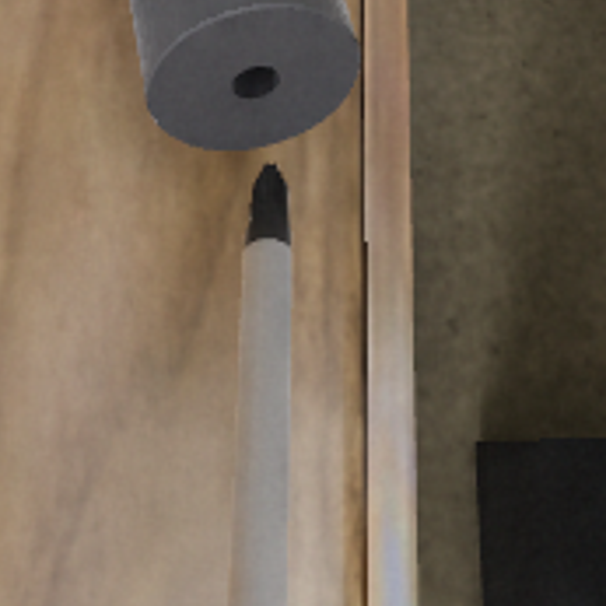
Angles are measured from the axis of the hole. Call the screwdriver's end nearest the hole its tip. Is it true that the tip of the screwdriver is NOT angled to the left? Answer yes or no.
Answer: yes

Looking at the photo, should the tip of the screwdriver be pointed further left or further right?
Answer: It should be pointed further left.

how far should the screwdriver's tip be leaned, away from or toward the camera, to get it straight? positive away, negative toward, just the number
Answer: -7°

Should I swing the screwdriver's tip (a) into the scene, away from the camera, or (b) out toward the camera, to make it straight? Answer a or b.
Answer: b

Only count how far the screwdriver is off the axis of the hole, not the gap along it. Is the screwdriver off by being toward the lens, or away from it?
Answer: Away from the lens, 3 mm.

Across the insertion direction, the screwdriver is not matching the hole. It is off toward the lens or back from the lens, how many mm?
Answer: Back from the lens, 3 mm.

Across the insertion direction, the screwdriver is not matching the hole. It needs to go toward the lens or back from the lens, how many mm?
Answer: Toward the lens, 3 mm.
